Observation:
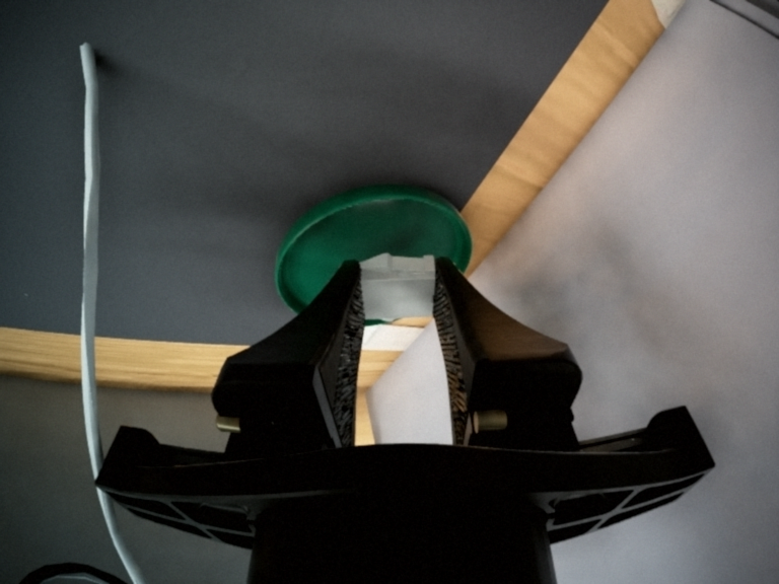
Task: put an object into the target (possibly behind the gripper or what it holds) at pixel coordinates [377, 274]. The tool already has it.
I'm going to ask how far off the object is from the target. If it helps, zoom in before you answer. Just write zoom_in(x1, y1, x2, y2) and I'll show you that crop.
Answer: zoom_in(190, 20, 640, 470)
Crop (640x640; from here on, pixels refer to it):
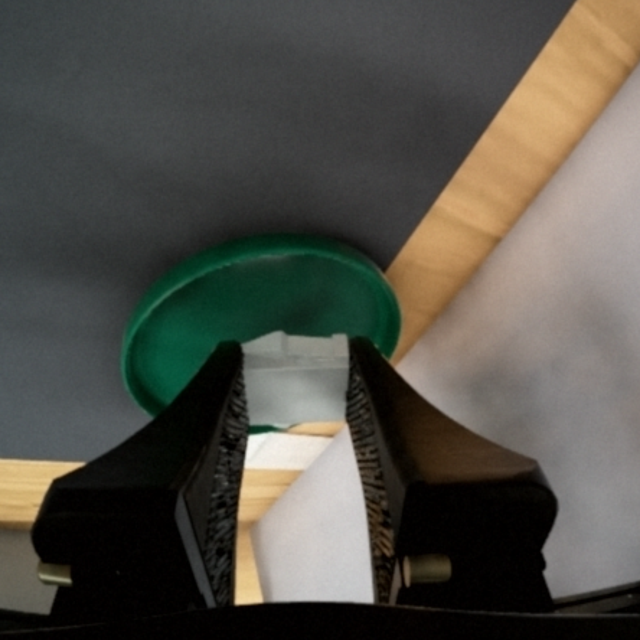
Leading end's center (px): [294, 370]
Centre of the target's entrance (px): [267, 362]
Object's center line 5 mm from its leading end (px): [294, 385]
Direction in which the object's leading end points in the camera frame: [-0.01, -0.76, 0.64]
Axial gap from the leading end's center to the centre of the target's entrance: 16.8 mm
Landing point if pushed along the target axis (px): [280, 323]
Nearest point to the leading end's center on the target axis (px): [279, 407]
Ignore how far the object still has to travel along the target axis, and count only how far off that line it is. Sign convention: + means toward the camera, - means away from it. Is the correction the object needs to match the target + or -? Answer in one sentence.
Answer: The correction is -.
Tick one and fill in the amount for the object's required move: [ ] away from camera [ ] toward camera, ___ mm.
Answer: Away from camera, 15.8 mm
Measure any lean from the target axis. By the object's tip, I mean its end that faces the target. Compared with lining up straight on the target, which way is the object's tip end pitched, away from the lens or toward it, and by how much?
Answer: Away from the lens, 7.5°
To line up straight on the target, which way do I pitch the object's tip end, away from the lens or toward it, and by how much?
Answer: Toward the lens, 7.5°
